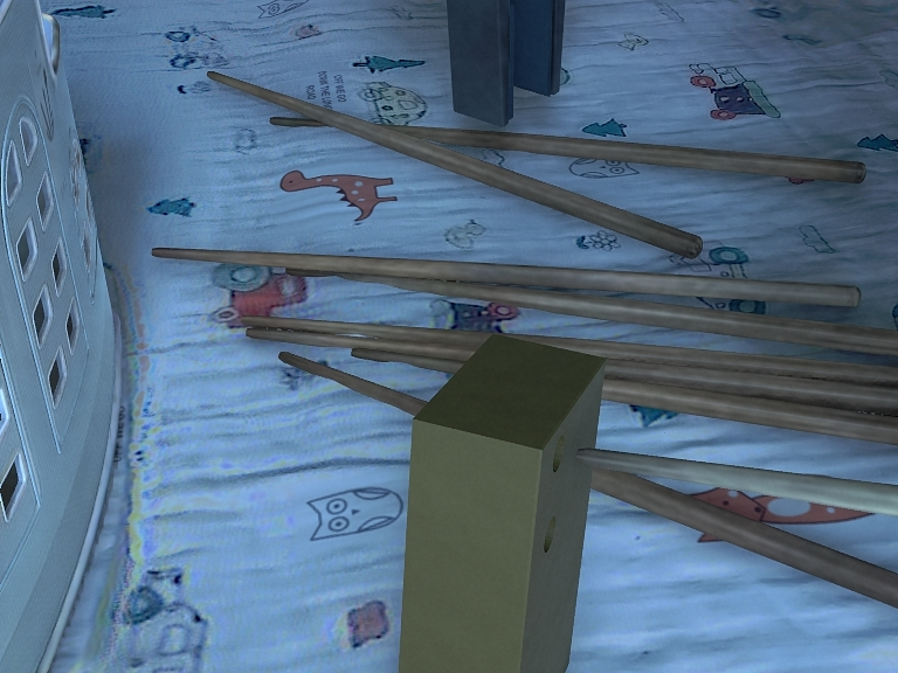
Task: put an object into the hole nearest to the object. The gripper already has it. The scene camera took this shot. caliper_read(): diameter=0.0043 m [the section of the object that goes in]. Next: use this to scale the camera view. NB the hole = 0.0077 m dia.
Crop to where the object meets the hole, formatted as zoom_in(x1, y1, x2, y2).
zoom_in(550, 370, 720, 540)
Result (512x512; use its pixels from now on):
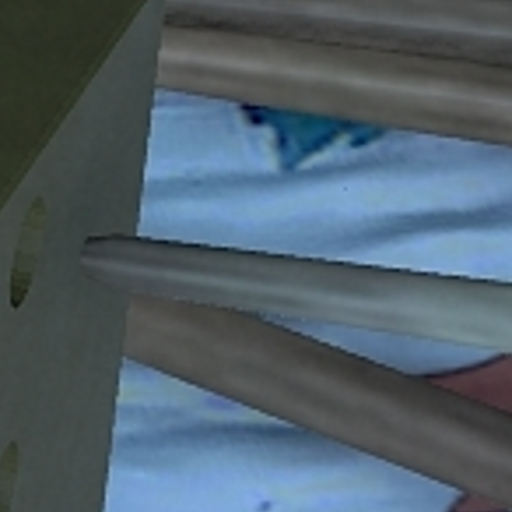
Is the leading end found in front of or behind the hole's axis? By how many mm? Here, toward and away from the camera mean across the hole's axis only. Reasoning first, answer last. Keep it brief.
Leading end at (86, 256), hole at (27, 252)
Gap along the axis ≈ 3.3 mm
Pushed straight in, it lands at (39, 245)
Its miss has a component of 10.5 px away from the viewer
Scale that way ≈ 3.18 px/mm
Offset = 10.5 / 3.18 = 3.3 mm
Answer: Behind, 3.3 mm
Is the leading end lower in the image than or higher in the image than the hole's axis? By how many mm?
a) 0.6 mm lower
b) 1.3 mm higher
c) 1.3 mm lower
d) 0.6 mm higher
d
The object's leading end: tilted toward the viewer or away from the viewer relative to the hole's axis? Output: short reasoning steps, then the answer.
If it were straight, the object would be seen about 79° from end-on
It's seen about 73° from end-on
Its rear end leans 79 - 73 = 6° toward the viewer, so its leading end points away from the viewer
Answer: Away
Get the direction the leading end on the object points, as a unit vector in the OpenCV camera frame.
[-0.92, -0.10, 0.39]
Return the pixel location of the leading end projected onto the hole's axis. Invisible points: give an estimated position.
(74, 263)
